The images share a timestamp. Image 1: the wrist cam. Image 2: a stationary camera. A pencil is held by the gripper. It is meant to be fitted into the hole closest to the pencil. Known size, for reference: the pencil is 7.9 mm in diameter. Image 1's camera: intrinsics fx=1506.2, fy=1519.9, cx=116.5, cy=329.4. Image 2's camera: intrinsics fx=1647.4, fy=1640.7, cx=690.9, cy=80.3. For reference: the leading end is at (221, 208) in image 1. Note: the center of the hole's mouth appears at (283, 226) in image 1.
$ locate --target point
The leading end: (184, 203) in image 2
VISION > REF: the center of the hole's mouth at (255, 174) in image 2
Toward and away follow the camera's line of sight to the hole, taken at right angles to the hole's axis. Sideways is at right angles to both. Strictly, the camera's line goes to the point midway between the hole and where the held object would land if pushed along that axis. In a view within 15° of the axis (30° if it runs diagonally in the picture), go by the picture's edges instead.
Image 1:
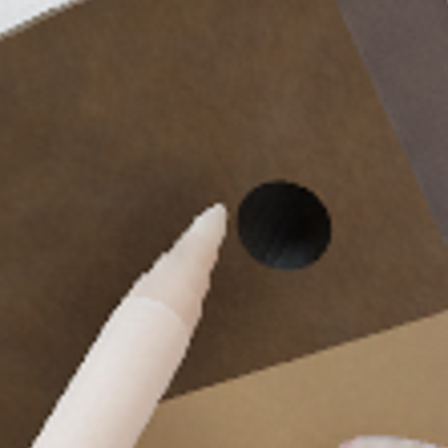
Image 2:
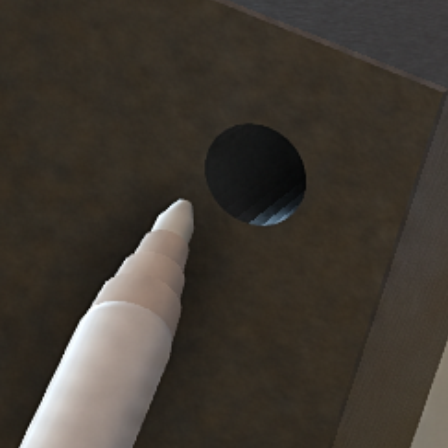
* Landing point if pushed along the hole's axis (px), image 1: (227, 199)
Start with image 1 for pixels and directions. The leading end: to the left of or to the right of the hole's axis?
Left
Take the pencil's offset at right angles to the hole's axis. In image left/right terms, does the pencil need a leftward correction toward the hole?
No
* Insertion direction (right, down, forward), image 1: [0.30, -0.46, 0.84]
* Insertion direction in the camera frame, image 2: [0.17, -0.26, 0.95]
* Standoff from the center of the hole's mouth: 2.5 mm
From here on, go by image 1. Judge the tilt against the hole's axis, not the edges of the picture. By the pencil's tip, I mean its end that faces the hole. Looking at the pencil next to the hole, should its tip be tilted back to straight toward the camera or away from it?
Its tip should be tilted back away from the camera.
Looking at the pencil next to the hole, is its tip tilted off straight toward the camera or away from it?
Its tip is tilted off toward the camera.
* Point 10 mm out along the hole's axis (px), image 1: (262, 267)
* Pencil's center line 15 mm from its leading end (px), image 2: (134, 316)
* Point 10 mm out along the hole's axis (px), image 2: (207, 209)
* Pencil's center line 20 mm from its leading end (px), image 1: (140, 348)
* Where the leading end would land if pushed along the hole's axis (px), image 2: (197, 195)
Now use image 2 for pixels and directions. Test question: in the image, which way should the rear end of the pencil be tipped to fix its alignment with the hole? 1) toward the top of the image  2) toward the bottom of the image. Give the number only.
1
